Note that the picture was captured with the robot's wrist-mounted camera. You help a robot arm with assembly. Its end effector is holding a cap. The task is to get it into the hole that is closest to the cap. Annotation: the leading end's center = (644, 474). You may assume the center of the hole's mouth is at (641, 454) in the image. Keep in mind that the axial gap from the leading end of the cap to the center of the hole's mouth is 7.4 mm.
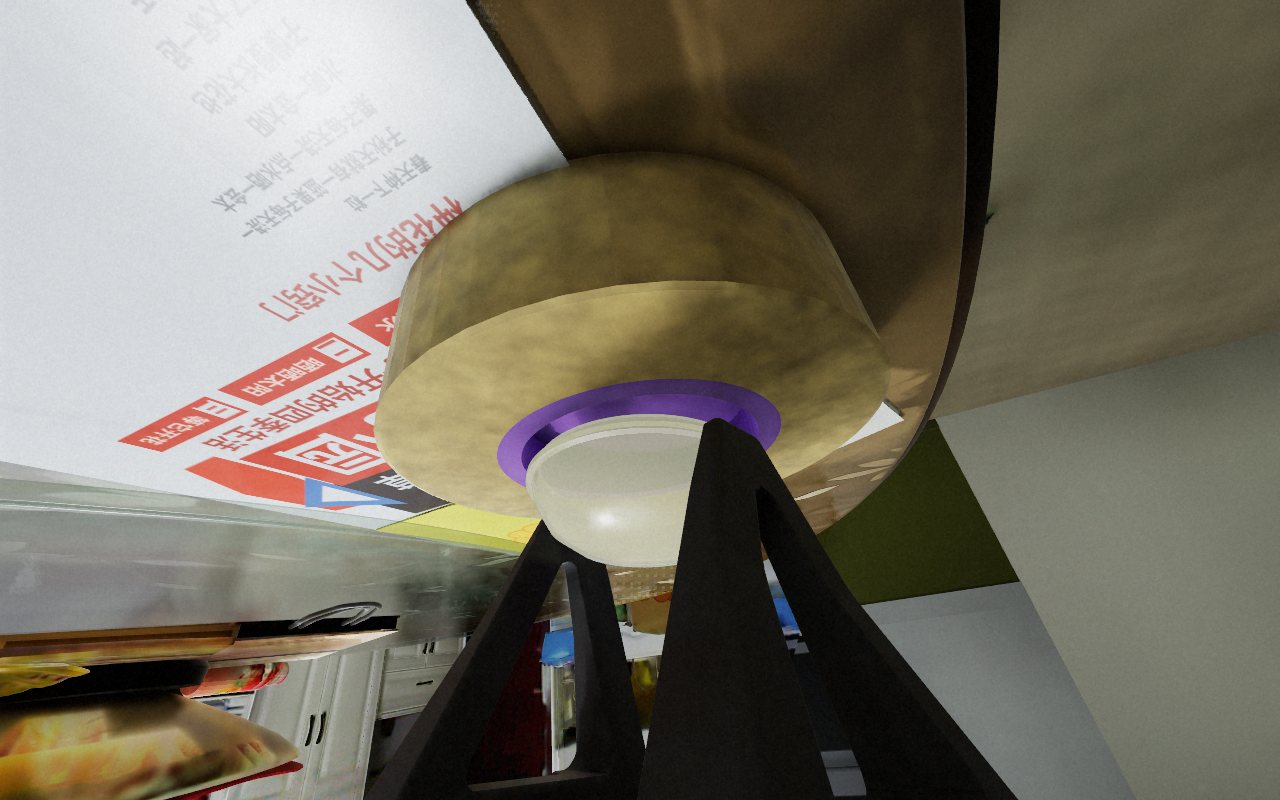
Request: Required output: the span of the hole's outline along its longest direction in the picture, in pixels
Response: 238 px
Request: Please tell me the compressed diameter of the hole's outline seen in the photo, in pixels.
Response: 95 px
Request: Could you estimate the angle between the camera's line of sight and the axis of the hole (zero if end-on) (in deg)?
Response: 67°
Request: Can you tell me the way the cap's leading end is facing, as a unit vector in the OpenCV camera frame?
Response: [-0.01, -0.80, 0.60]
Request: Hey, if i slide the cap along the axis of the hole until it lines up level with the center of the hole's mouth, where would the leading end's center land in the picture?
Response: (641, 447)
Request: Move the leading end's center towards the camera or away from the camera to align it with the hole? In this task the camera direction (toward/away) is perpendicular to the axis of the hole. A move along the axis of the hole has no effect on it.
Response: Away
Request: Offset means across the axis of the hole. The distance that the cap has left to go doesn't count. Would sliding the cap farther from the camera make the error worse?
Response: No
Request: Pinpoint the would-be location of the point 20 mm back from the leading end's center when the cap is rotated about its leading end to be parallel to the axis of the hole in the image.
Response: (656, 556)
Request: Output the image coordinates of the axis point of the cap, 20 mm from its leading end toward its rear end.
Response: (646, 554)
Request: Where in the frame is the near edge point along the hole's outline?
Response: (633, 396)
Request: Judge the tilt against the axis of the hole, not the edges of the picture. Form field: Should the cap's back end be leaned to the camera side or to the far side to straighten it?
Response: The back end should be leaned 7° to the far side.
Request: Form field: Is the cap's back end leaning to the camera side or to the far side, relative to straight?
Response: The back end leans 7° to the camera side.
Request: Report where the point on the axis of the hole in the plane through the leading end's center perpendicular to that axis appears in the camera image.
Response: (645, 480)
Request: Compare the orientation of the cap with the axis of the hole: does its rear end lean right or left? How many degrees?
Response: Left, 6°
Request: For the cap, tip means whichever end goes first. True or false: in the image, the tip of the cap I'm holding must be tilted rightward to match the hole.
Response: False
